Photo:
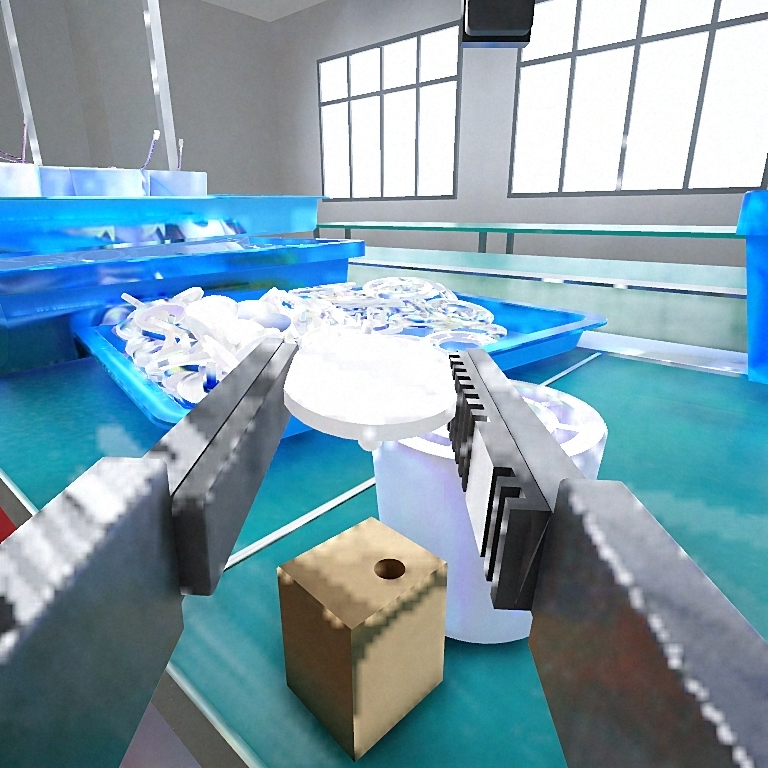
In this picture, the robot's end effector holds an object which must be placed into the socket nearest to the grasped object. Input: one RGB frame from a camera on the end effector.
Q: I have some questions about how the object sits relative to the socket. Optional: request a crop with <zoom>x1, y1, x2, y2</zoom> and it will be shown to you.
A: <zoom>250, 350, 580, 680</zoom>
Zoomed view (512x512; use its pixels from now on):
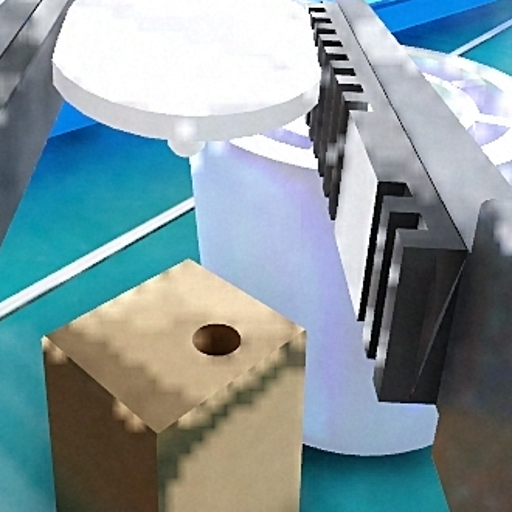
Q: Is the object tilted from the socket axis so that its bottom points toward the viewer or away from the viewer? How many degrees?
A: 11° away
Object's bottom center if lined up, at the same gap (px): (216, 155)
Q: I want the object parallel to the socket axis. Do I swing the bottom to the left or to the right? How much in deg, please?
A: 3° right
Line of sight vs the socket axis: 51°
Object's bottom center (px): (186, 149)
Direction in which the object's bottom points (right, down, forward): [-0.05, 0.87, 0.49]
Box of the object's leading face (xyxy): [167, 138, 204, 160]
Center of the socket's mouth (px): (216, 339)
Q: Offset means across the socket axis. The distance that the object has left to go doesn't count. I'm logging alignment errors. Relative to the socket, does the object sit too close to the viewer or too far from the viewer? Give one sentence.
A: It sits too far from the viewer.
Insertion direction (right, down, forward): [0.00, 0.95, 0.32]
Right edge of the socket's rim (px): (241, 339)
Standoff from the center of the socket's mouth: 27.2 mm
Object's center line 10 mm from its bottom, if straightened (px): (185, 73)
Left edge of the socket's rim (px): (192, 339)
